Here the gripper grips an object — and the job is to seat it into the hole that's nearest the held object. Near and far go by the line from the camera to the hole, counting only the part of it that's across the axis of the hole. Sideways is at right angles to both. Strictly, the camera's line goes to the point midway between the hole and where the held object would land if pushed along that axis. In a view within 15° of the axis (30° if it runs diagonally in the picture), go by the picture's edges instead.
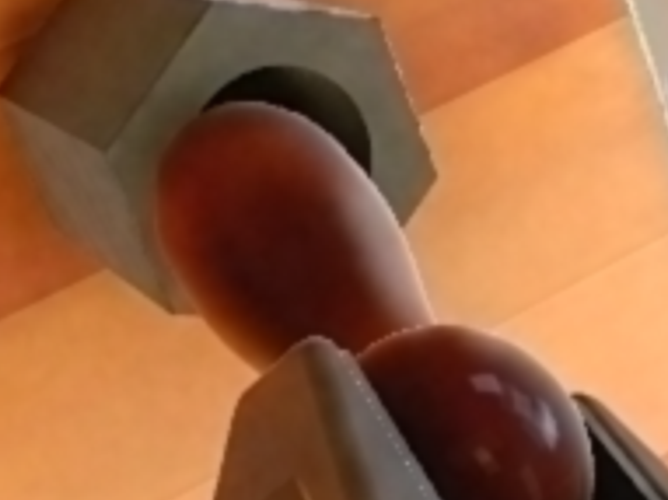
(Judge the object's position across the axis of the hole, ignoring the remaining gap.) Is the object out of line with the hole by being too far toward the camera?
Yes
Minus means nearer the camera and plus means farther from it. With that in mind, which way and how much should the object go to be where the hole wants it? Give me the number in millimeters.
+4.4 mm
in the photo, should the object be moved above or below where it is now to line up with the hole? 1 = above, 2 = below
1
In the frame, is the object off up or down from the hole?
down
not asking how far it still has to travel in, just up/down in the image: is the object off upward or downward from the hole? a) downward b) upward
a
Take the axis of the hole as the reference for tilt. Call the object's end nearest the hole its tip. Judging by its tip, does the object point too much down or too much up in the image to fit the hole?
up
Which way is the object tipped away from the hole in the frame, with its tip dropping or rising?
rising
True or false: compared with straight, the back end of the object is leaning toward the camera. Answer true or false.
true
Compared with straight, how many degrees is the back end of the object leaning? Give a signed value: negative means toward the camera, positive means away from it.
-4°
